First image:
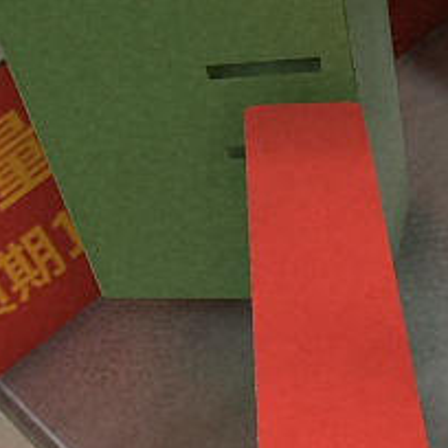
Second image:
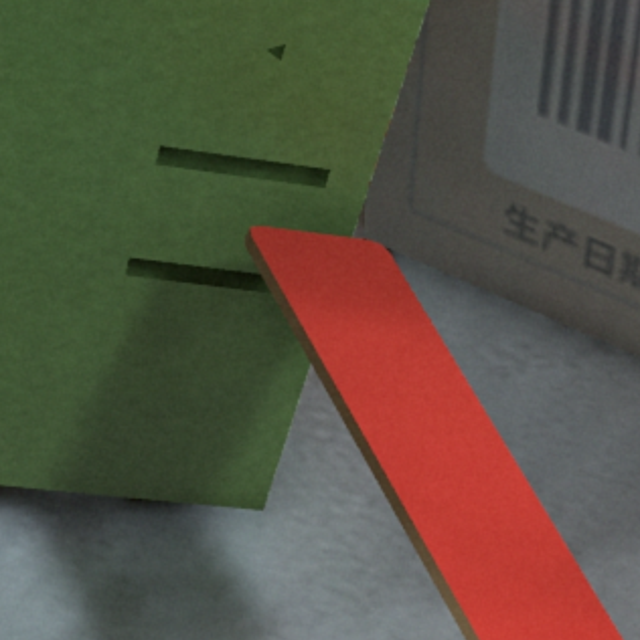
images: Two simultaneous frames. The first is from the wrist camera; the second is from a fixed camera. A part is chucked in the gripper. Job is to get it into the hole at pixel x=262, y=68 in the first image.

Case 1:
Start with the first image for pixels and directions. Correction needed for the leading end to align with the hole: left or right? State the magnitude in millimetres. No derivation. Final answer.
left, 8 mm
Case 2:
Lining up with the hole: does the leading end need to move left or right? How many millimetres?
left, 8 mm
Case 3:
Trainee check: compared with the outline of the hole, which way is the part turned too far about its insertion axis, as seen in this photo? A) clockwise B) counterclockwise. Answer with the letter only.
A
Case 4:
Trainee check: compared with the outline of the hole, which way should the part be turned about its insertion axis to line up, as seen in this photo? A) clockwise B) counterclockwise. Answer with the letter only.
B
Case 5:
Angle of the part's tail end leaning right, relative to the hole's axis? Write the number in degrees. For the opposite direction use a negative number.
+14
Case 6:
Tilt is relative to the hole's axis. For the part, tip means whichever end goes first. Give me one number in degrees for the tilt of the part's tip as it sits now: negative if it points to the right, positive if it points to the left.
+14°
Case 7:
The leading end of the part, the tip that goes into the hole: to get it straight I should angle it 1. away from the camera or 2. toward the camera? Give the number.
2
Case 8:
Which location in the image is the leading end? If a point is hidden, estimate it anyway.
(302, 108)
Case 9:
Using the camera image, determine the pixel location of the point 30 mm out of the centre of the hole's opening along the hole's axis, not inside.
(215, 175)
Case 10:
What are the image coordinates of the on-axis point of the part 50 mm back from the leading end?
(327, 322)
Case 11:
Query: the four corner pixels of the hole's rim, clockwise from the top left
(205, 65), (319, 56), (322, 71), (208, 79)
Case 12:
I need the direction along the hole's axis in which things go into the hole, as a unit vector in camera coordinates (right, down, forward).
[0.24, -0.73, 0.64]
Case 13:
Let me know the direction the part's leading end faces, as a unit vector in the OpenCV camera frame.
[-0.02, -0.73, 0.68]
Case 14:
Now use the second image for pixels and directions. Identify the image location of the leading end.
(312, 238)
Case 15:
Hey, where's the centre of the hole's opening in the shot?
(243, 167)
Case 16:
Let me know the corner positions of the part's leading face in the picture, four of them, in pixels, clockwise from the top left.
(246, 224), (382, 241), (376, 252), (240, 234)
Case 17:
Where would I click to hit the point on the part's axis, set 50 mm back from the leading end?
(491, 546)
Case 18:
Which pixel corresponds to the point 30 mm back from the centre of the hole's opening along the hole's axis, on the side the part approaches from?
(275, 331)
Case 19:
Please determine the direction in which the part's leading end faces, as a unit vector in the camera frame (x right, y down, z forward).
[-0.44, -0.67, 0.60]
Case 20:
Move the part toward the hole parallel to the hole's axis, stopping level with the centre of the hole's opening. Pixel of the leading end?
(303, 198)
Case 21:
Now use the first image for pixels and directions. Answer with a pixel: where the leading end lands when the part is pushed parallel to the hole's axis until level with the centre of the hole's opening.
(311, 82)
